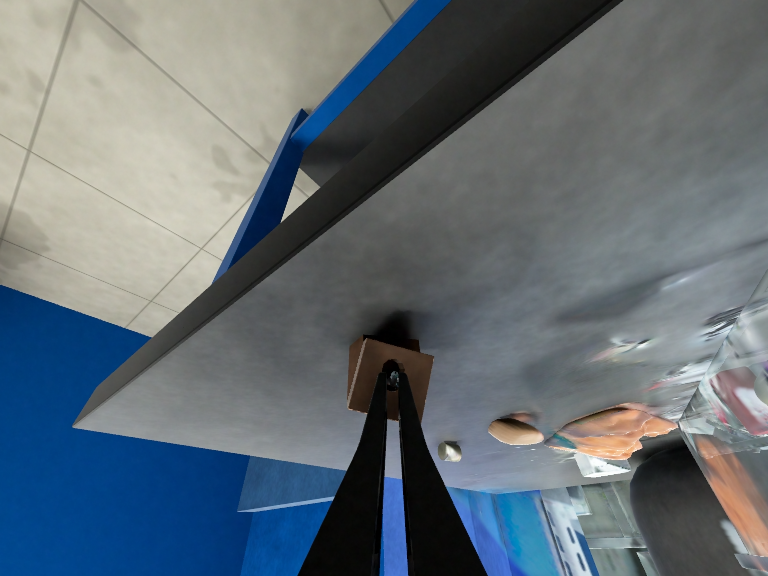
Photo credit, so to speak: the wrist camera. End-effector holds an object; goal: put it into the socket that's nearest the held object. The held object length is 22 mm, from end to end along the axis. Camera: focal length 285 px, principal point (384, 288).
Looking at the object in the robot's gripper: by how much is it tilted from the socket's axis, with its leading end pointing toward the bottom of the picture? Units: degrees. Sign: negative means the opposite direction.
12.6
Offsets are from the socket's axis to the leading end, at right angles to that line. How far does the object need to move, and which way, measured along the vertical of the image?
6.3 mm toward the top
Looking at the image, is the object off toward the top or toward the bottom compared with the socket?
It's off toward the bottom of the image.
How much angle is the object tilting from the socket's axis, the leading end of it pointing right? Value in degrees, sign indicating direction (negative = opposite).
7.0
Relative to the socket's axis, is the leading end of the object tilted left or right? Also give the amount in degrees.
7.0° right
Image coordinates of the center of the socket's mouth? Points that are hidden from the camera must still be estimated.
(393, 370)
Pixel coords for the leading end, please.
(392, 384)
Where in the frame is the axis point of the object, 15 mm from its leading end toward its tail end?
(394, 378)
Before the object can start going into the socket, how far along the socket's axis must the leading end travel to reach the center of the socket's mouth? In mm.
Unclear from nearly end-on: roughly 5 to 20 mm. A side view would help.
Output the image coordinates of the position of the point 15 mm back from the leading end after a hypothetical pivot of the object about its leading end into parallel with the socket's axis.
(398, 386)
